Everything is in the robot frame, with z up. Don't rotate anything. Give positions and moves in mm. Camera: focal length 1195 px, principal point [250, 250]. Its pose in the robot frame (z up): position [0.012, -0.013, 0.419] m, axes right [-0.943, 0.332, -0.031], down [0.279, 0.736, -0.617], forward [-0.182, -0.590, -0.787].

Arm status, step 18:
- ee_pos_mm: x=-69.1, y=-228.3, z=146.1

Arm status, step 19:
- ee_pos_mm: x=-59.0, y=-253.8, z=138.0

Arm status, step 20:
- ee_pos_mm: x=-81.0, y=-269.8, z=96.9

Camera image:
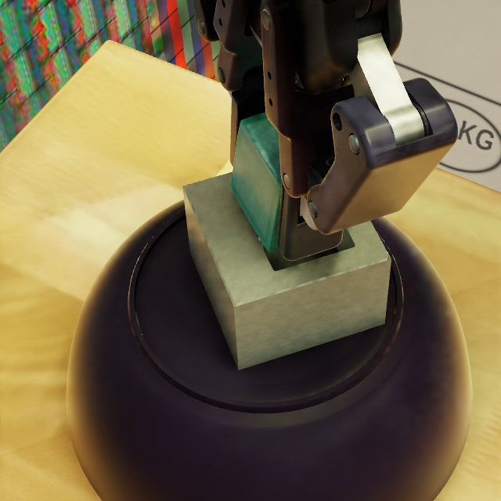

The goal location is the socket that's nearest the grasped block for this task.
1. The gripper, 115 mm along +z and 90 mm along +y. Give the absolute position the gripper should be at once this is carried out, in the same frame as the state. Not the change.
x=-81.0, y=-179.8, z=211.9
